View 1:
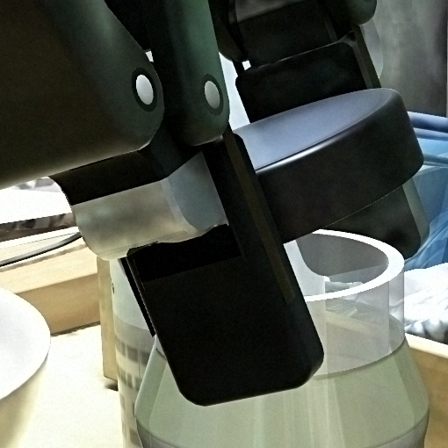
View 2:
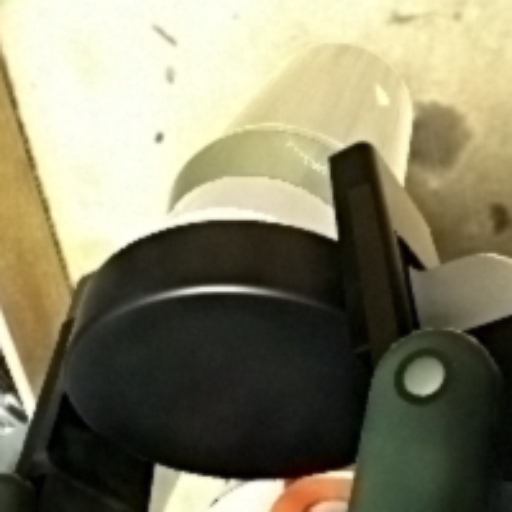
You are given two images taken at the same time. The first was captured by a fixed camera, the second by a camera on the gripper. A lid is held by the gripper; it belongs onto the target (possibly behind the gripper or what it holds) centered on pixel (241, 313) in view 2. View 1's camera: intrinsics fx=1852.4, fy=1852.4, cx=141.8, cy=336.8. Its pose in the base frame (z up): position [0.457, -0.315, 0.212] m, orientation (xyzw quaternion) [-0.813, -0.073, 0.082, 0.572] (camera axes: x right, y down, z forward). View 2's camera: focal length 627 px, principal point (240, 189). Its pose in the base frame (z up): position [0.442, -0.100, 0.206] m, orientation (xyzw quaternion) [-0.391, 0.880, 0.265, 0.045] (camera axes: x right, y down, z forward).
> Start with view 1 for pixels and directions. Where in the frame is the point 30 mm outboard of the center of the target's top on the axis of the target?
(272, 77)

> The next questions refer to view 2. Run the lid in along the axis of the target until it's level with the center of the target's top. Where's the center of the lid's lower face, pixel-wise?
(259, 300)

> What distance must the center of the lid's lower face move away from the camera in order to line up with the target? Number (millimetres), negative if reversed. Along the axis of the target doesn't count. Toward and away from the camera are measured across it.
4

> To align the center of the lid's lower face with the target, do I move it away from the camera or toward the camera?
away

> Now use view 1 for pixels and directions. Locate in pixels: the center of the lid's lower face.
(271, 215)

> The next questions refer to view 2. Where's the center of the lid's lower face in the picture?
(243, 335)

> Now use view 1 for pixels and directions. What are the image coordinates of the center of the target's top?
(277, 263)

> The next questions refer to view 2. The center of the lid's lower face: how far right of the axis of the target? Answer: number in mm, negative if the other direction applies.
2

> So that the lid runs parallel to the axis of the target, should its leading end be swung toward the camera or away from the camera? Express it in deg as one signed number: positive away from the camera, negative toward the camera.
10

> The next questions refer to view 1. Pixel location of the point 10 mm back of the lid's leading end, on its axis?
(249, 155)

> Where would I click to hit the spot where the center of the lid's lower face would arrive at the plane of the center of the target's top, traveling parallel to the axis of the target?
(273, 272)

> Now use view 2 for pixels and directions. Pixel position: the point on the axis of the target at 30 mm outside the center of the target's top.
(175, 452)

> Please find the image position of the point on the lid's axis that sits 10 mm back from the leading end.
(239, 394)
